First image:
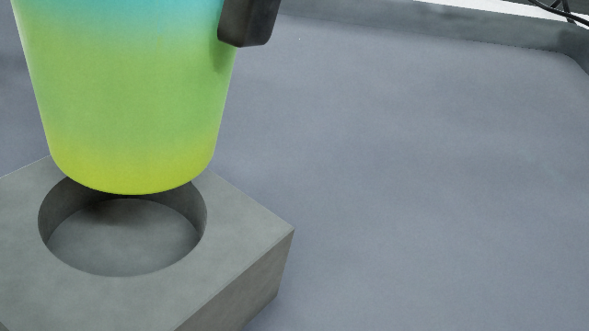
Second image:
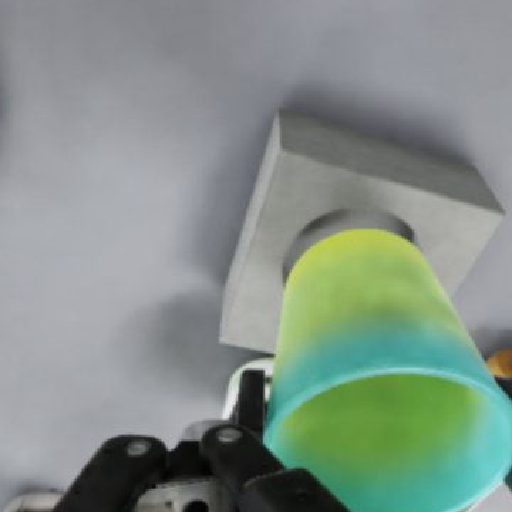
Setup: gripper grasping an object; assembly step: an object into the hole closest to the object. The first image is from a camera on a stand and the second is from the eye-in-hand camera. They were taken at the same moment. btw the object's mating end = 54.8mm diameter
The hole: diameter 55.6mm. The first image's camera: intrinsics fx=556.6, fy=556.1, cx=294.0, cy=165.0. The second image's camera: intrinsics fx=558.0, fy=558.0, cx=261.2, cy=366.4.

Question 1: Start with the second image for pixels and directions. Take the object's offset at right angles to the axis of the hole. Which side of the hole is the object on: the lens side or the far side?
the lens side
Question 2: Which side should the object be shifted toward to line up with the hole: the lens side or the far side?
the far side
